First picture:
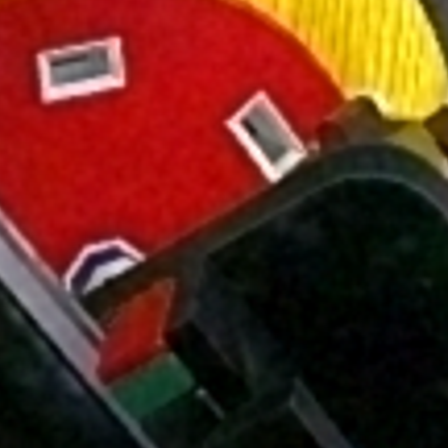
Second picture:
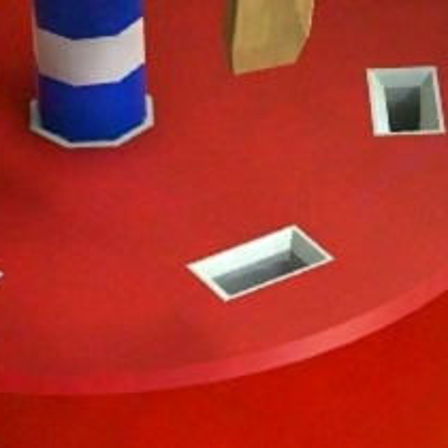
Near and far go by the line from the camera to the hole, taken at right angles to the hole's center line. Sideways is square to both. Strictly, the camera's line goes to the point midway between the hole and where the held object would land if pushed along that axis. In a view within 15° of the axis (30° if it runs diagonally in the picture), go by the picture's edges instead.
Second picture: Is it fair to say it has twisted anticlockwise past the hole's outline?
No
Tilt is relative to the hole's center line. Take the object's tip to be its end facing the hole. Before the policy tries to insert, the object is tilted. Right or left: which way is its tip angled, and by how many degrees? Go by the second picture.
Left, 6.4 degrees
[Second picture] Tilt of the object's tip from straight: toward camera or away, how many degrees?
Away, 2.8°
